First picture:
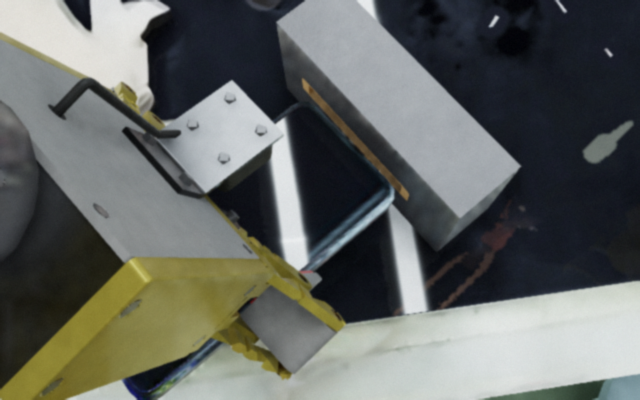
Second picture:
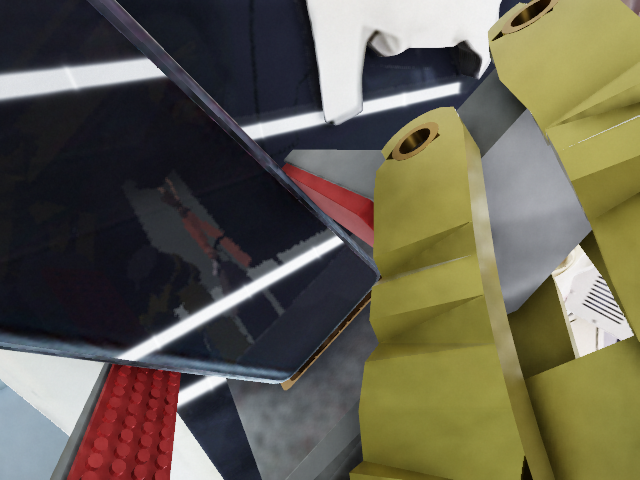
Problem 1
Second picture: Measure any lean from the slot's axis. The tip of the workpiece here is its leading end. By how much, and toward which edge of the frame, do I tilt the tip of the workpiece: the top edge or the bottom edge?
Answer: 4° toward the bottom edge
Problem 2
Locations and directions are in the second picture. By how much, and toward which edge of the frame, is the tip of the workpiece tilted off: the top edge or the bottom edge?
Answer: 4° toward the top edge
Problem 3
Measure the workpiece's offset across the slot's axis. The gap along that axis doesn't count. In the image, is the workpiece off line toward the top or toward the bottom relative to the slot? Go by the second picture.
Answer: Toward the bottom
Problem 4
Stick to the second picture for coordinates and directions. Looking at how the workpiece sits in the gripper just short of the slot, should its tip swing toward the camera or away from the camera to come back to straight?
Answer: Its tip should swing 7° toward the camera.
